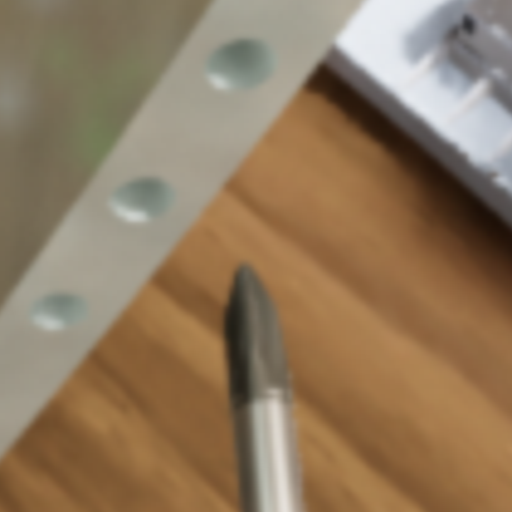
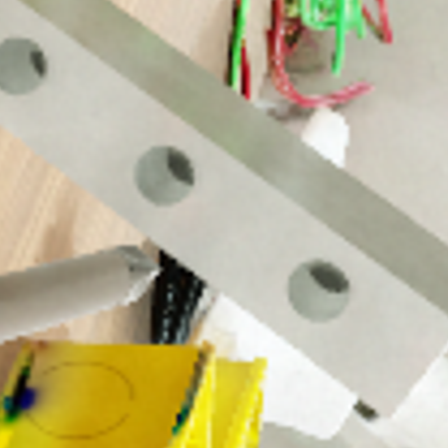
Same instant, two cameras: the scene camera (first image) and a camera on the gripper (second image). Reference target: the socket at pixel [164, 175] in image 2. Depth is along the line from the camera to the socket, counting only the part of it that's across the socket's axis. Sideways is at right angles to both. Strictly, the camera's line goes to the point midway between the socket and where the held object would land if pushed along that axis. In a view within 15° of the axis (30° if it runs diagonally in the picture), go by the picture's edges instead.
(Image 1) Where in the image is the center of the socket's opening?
x=143, y=199

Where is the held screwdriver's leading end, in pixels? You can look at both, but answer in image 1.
x=244, y=264

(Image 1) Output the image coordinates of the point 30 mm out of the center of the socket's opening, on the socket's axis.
x=185, y=466

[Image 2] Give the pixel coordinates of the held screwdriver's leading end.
x=152, y=266

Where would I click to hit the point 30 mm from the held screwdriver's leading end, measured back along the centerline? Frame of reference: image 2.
x=51, y=293

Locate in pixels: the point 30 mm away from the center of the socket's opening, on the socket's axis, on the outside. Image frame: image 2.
x=107, y=208

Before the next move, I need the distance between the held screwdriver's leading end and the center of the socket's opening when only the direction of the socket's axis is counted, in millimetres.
10.2 mm

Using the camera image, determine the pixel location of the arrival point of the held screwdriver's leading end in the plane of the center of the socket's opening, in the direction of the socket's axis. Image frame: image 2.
x=169, y=252

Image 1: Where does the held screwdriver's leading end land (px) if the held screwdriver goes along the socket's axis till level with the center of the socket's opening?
x=226, y=180

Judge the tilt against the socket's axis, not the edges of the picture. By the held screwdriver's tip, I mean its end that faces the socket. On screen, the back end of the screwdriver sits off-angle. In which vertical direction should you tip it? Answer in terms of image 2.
Down

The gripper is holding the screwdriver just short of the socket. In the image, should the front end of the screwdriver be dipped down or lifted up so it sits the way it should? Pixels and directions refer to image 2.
up

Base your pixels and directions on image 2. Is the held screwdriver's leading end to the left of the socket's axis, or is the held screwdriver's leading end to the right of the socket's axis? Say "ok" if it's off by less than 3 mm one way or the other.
ok

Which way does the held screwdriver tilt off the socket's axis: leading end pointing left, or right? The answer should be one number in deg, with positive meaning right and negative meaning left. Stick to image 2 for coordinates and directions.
7.6

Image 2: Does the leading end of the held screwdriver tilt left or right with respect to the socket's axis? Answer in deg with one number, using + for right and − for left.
7.6

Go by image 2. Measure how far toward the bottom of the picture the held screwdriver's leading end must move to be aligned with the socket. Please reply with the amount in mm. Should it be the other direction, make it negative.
-8.8

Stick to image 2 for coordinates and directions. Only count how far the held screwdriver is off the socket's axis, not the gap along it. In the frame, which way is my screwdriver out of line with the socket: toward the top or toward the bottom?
bottom

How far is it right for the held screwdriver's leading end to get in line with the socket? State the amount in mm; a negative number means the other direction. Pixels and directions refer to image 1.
-8.8

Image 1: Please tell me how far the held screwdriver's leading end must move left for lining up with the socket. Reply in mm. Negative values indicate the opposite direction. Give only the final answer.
8.8
